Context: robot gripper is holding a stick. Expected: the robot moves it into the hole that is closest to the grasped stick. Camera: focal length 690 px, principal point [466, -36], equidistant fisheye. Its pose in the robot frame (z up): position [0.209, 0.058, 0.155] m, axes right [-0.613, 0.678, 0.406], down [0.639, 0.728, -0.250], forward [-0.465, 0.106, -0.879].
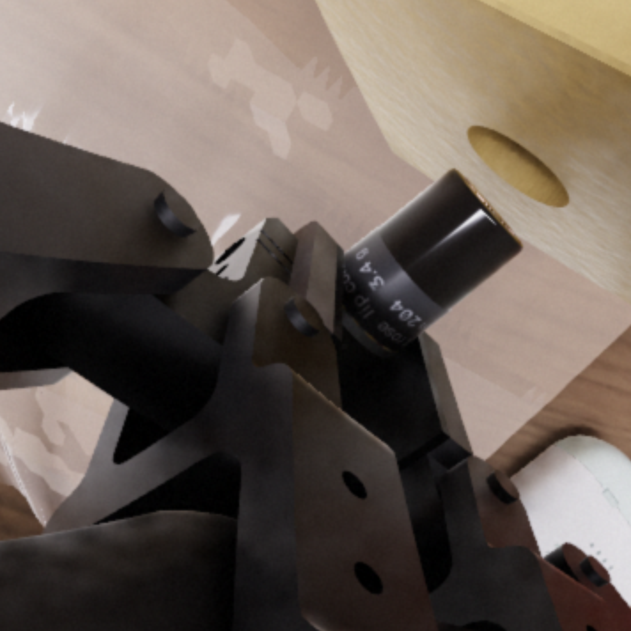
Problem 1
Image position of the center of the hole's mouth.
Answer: [516, 167]
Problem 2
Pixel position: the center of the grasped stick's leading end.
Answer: [490, 206]
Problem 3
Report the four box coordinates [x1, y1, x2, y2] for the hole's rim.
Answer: [466, 125, 569, 207]
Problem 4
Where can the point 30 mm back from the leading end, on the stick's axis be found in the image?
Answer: [352, 316]
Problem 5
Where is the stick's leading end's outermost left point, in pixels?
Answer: [455, 165]
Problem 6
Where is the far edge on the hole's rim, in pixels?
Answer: [506, 181]
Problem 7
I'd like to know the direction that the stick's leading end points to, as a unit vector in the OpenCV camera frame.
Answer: [0.76, -0.63, 0.17]
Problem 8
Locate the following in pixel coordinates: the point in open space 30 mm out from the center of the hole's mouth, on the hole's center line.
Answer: [396, 314]
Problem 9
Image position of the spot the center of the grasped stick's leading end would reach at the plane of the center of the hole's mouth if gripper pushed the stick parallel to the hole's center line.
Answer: [513, 177]
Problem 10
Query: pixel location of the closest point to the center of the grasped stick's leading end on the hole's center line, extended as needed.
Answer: [492, 197]
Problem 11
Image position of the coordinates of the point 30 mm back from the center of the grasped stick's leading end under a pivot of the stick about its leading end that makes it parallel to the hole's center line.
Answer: [372, 347]
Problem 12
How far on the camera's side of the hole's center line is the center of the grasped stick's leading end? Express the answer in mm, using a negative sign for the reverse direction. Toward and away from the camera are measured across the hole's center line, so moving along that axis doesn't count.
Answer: -5.2
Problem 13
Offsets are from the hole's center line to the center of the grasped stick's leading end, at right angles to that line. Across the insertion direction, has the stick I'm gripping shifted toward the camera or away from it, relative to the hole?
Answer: It has shifted away from the camera.
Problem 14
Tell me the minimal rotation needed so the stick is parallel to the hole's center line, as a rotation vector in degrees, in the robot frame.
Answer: [0, -19, 5]
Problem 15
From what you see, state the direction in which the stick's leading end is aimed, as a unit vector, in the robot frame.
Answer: [-0.95, 0.08, 0.32]
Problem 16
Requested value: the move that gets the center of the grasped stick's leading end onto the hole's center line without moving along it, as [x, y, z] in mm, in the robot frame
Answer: [0.0, -2.5, 4.6]
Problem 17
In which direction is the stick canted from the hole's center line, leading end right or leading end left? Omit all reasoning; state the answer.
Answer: Right
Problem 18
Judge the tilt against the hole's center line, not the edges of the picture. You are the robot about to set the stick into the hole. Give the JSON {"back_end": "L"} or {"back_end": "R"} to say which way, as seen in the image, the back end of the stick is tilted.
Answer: {"back_end": "L"}
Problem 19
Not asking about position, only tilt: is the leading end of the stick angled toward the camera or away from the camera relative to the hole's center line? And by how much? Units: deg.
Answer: Toward, 16°
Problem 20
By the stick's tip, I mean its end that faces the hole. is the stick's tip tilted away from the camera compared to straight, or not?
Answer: no
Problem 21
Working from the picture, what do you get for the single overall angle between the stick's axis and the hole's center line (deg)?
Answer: 19°
